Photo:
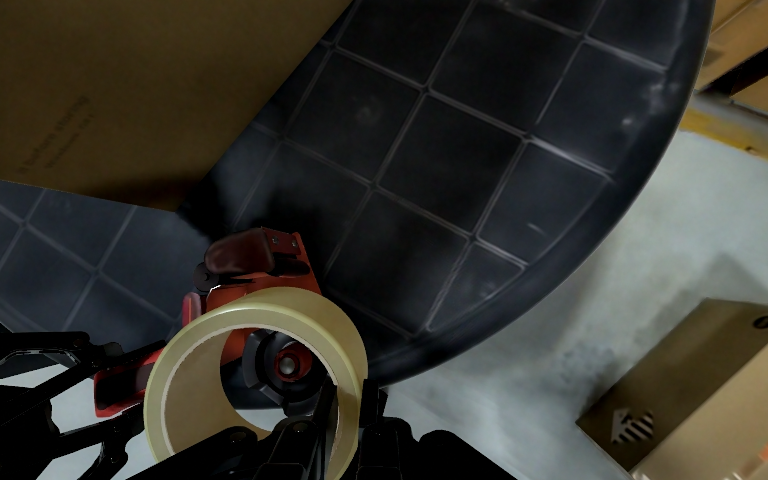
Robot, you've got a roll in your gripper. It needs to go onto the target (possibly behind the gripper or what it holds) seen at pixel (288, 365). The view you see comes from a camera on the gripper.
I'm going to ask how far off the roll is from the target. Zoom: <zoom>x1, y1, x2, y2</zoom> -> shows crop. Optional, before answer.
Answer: <zoom>140, 240, 380, 480</zoom>
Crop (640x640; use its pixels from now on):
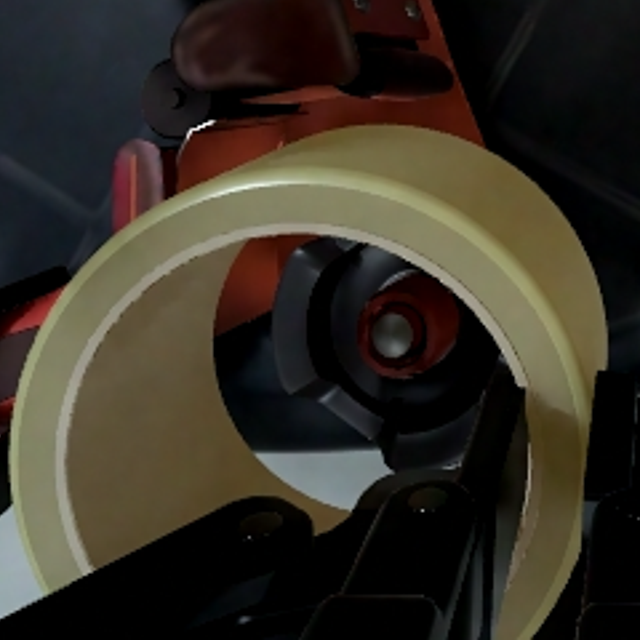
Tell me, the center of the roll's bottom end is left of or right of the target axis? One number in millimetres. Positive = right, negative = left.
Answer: 10.8
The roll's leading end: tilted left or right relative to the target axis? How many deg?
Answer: Left, 7 degrees
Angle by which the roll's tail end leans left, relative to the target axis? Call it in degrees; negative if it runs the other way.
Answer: -7
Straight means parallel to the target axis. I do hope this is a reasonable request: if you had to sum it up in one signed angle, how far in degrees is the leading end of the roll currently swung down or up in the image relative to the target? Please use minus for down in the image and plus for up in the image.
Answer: +6°
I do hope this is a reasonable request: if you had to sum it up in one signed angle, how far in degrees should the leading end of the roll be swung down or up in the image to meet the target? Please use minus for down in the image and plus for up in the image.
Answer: -6°
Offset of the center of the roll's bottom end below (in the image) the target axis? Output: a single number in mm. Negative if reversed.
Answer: -7.6
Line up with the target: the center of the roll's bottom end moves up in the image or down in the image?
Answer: Down
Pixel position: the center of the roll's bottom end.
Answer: (386, 343)
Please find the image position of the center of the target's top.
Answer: (396, 334)
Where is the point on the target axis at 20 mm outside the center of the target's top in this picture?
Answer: (362, 359)
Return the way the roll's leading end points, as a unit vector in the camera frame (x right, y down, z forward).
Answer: [-0.01, -0.01, 1.00]
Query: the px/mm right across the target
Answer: 3.7
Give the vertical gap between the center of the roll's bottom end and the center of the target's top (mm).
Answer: 31.7 mm
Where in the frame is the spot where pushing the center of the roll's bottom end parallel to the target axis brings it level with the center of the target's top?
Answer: (437, 306)
